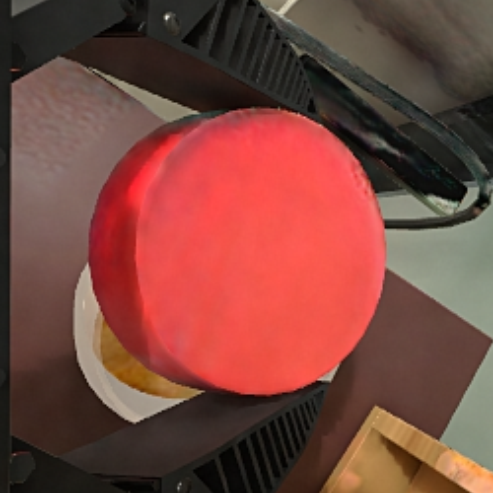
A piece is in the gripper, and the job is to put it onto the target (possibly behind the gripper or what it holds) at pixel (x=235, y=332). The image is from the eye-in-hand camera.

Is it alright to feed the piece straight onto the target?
No. Tilt the piece's tail end 25.1 deg to the left, pivoting on its leading end. Move the piece 23.8 mm toward the bottom of the picture. Then guide it straight on.
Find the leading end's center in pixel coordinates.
[246, 251]
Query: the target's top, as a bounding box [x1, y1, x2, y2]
[93, 221, 347, 445]
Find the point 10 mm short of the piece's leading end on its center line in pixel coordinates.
[272, 251]
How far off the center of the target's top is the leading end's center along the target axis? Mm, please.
Hard to tell from nearly end-on: roughly 14 to 35 mm. A look from the side would help.
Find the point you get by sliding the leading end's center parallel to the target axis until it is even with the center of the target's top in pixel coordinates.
[233, 249]
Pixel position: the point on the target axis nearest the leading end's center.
[249, 341]
